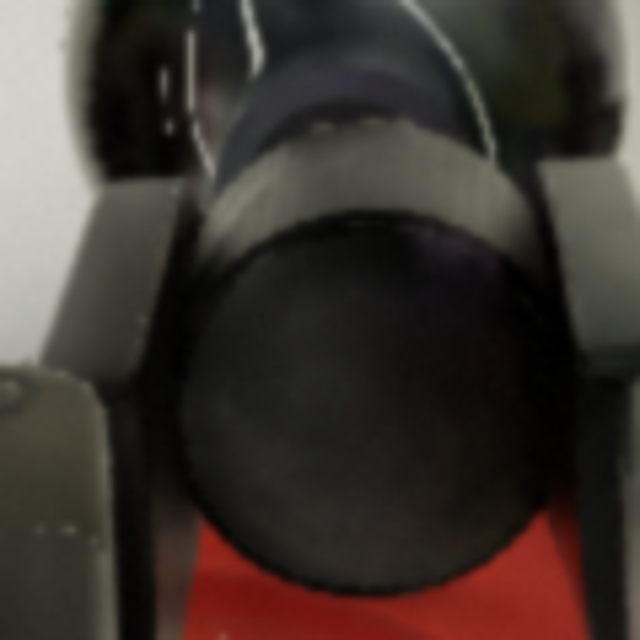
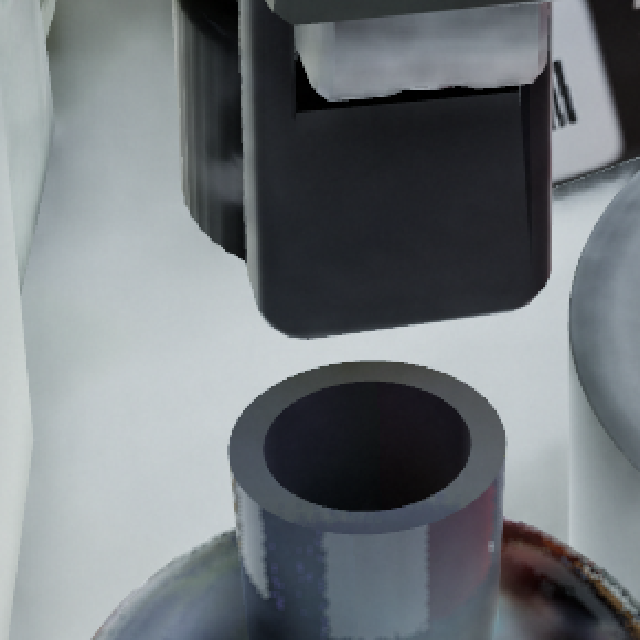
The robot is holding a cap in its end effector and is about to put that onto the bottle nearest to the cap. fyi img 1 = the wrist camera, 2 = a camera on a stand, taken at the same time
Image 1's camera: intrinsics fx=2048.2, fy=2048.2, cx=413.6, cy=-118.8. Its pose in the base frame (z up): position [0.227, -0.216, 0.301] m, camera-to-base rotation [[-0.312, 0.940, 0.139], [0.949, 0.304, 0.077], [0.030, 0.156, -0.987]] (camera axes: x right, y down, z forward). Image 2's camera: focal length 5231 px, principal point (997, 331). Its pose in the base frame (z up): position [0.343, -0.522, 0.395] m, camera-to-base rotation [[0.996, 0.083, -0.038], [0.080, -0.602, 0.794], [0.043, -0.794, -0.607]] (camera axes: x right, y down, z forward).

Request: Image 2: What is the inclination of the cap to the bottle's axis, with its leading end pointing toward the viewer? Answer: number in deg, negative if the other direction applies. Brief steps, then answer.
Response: If it were straight, the cap would be seen about 54° from end-on
It's seen about 54° from end-on
Its tail end leans 54 - 54 = 0°
=> 0
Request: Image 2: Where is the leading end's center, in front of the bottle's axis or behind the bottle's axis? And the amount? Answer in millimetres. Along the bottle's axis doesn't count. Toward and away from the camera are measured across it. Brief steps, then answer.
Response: Image 2: leading end at (356, 181), bottle at (367, 444)
Image 1: leading end at (371, 297), bottle at (345, 192)
Let g be the gap along the axis, d the offset away from image 2's camera, and s the offset to the right in image 2
s ≈ -0.1 mm
In image 2 it looks 20.4 mm out along the axis: 0.78 g + 0.62 d = 20.4
In image 1 it looks 2.0 mm across the axis (right is positive): 0.99 d - 0.1 s = 2.0
Solving: g = 24.6 mm, d = 2.0 mm
=> 2.0 mm behind
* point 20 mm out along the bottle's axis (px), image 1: (344, 274)
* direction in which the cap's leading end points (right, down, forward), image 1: [-0.03, -0.14, 0.99]
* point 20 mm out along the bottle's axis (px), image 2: (359, 242)
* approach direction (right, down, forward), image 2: [-0.04, 0.79, 0.61]
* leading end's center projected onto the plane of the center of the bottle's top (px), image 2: (365, 429)
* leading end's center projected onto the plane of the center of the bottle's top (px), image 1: (368, 194)
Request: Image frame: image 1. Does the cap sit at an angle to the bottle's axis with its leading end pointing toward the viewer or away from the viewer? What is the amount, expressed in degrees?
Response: 1° away
